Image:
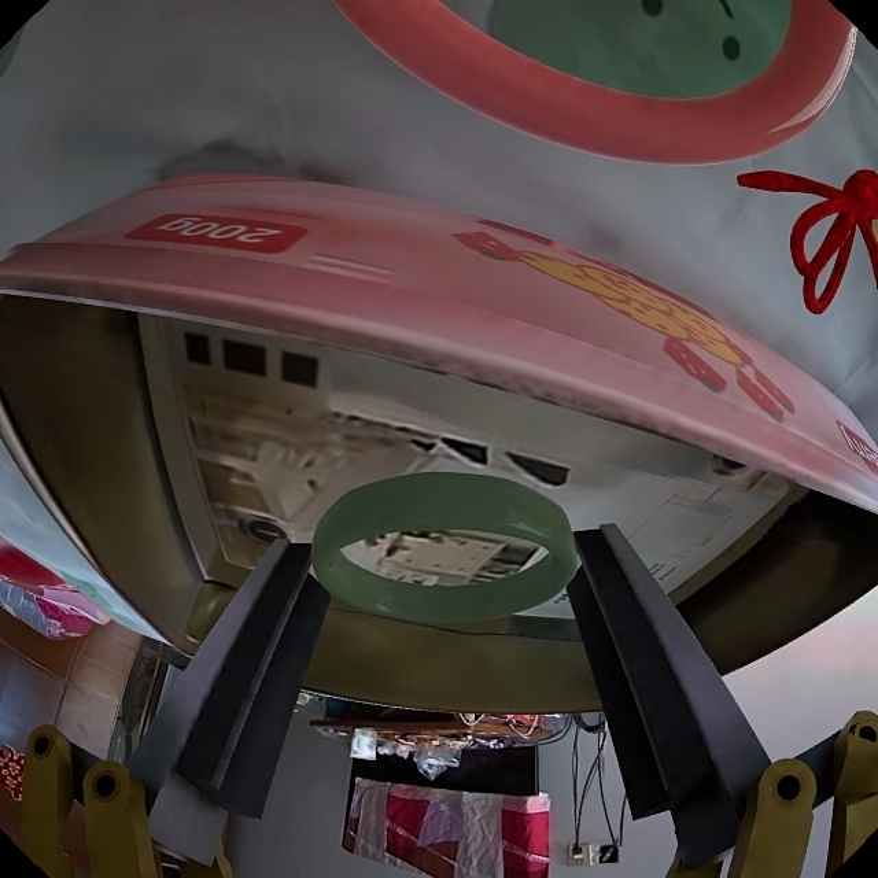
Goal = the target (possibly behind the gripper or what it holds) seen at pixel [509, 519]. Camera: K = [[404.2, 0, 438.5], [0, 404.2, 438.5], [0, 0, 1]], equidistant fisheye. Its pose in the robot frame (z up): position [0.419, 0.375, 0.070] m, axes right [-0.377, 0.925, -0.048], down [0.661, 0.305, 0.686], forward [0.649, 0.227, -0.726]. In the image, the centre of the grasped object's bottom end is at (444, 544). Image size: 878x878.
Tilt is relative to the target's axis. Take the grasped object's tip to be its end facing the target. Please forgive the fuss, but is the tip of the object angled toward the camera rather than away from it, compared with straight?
Yes
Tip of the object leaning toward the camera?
Yes
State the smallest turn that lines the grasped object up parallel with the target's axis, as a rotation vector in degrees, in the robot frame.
[4, -3, 0]
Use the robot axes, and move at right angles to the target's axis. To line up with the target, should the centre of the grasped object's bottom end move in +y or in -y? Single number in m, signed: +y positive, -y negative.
0.0166
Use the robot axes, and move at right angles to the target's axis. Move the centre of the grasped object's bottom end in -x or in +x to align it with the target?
-x
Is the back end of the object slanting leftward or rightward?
It slants rightward.
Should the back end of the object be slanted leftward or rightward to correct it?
It should be slanted leftward.
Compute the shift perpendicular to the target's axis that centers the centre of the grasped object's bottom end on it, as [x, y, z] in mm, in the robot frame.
[-7.7, 16.6, 0.0]
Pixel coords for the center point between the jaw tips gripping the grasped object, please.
(445, 554)
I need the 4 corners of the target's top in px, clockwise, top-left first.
(156, 192), (851, 423), (624, 623), (225, 562)
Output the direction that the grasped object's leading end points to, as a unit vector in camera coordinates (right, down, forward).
[0.01, -0.74, 0.67]
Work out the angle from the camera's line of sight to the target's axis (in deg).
55°
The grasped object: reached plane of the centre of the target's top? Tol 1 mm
no
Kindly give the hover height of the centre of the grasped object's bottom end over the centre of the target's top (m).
0.0084 m
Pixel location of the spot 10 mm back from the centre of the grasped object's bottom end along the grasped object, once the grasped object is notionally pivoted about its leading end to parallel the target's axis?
(443, 576)
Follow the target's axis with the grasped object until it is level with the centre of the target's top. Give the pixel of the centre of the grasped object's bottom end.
(445, 519)
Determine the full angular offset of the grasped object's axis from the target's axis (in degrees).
5°
